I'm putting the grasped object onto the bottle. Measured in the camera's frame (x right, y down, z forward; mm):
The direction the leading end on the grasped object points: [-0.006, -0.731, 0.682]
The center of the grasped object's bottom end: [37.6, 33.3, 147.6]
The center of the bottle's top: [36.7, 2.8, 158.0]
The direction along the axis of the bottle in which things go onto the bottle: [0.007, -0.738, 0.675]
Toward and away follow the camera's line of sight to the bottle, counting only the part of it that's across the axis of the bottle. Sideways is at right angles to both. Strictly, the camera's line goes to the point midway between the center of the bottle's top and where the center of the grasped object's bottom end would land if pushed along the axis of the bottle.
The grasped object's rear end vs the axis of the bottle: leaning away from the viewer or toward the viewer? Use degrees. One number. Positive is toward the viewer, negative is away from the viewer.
+0.4
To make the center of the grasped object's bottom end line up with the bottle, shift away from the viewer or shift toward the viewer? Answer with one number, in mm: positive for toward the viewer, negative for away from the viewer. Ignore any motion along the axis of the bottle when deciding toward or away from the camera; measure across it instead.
+12.7
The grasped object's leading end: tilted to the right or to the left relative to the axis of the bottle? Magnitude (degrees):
0.9 deg left
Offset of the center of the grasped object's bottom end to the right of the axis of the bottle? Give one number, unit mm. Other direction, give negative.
-2.5
